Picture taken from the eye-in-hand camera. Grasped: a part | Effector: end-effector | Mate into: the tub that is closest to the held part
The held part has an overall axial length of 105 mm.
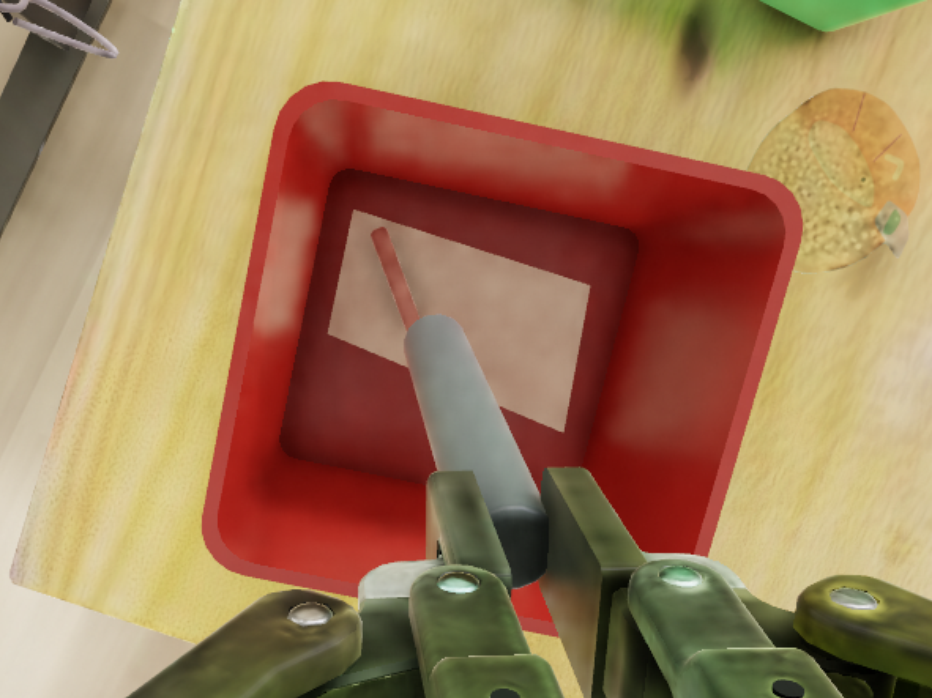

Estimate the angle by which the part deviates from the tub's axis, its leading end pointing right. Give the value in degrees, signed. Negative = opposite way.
-1

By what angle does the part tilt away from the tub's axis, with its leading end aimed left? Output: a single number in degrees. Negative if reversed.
1

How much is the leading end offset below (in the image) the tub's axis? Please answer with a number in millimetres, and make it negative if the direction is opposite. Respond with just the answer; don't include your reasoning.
-11.3

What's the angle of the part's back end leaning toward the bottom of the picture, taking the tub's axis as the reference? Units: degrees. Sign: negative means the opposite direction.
13

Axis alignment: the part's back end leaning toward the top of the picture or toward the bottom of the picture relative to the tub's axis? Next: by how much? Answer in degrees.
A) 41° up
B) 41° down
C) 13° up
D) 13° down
D
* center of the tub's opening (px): (492, 383)
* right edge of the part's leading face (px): (465, 341)
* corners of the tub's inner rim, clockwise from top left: (297, 89), (793, 199), (664, 642), (209, 555)
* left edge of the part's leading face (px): (403, 342)
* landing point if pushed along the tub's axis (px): (432, 340)
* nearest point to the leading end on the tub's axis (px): (495, 386)
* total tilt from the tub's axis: 13°
